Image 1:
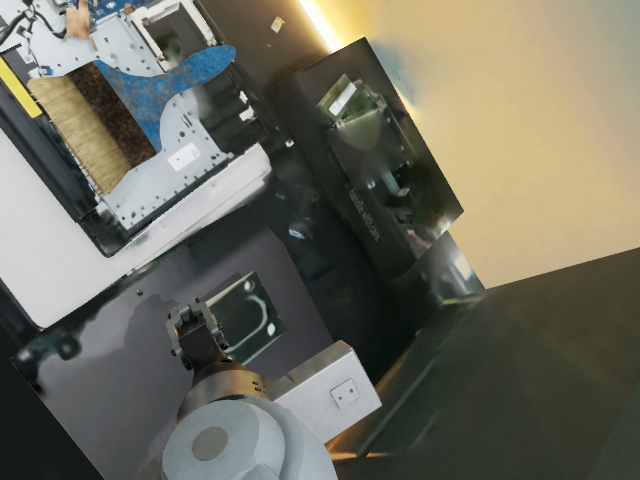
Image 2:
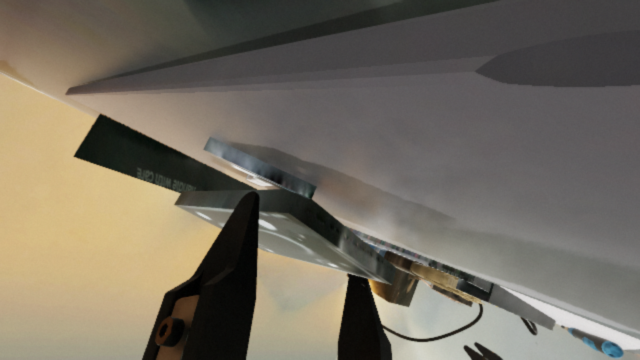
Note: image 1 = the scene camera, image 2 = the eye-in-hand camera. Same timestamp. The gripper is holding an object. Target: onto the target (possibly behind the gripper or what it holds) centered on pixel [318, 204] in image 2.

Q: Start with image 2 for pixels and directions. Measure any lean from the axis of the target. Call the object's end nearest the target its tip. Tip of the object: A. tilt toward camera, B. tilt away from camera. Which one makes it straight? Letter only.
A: A

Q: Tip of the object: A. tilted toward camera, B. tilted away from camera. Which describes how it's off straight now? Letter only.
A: B

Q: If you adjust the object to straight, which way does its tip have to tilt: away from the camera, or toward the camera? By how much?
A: Toward the camera, 14 degrees

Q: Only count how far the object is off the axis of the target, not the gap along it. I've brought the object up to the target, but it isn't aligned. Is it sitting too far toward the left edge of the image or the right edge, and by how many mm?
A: The left edge, 13.8 mm

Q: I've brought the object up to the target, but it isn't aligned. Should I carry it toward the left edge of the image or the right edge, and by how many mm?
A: The right edge, 13.8 mm
